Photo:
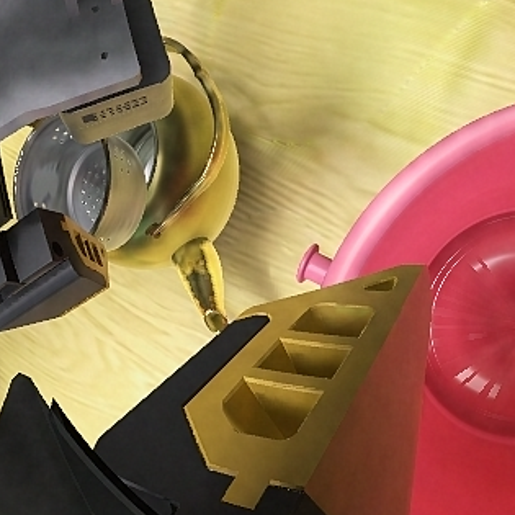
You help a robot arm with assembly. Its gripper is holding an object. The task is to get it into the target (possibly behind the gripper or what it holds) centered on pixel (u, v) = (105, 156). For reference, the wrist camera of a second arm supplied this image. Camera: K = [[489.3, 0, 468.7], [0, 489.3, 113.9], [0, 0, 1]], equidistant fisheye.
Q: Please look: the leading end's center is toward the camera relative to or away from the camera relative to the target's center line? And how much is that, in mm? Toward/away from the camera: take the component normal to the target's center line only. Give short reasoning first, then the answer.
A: Leading end at (105, 194), target at (105, 156)
Gap along the axis ≈ 7.5 mm
Pushed straight in, it lands at (113, 195)
Its miss has a component of 16.3 px toward the camera
Scale that way ≈ 1.25 px/mm
Offset = 16.3 / 1.25 = 13.0 mm
Final answer: toward, 13.0 mm

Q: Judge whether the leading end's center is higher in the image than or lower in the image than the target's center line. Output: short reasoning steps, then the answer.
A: Leading end at (105, 194), target at (105, 156)
Gap along the axis ≈ 7.5 mm
Pushed straight in, it lands at (113, 195)
Its miss has a component of 36.0 px down in the image
Scale that way ≈ 1.71 px/mm
Offset = 36.0 / 1.71 = 21.1 mm
Final answer: lower

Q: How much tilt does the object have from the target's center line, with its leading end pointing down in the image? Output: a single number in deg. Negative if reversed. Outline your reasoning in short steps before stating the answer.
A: Leading end at (105, 194)
30 mm back along its center line: (72, 185)
If it were straight, that would be at (72, 185)
The difference has a component of 0.4 px up in the image
At about 1.94 px/mm, that's 0.4 / 1.94 = 0.2 mm
Its rear end leans asin(0.2 / 30) = 0° that way
Final answer: 0

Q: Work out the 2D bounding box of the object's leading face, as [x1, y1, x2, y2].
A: [69, 141, 147, 248]

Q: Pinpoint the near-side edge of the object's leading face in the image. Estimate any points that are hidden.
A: (145, 206)

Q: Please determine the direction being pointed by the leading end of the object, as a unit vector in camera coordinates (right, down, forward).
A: [-0.05, 0.28, 0.96]

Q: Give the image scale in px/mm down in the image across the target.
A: 1.7

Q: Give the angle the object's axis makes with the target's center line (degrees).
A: 1°
